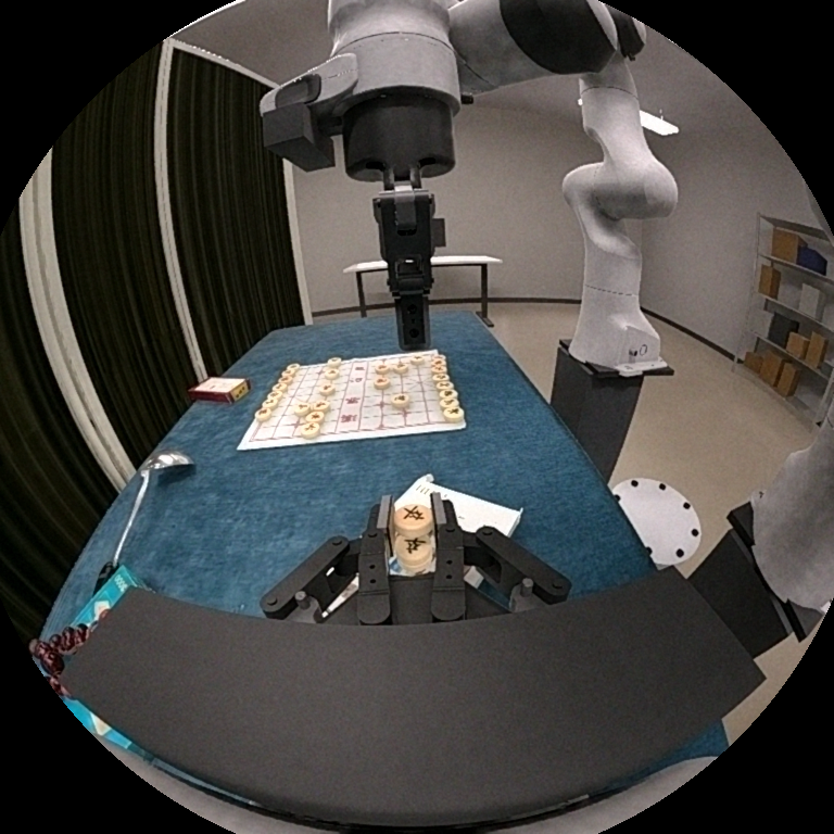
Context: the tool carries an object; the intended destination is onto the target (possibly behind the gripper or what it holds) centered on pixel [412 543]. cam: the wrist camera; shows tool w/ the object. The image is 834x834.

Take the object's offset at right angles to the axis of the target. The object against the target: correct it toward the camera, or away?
toward the camera
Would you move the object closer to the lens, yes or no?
Yes
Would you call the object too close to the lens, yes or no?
No
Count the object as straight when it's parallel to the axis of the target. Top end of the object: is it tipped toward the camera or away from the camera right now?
away
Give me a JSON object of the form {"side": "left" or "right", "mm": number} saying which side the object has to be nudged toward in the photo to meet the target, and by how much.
{"side": "left", "mm": 2}
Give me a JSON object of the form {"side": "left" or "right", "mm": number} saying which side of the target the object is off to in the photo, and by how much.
{"side": "right", "mm": 2}
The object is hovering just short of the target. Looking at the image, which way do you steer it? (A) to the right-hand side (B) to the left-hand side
B
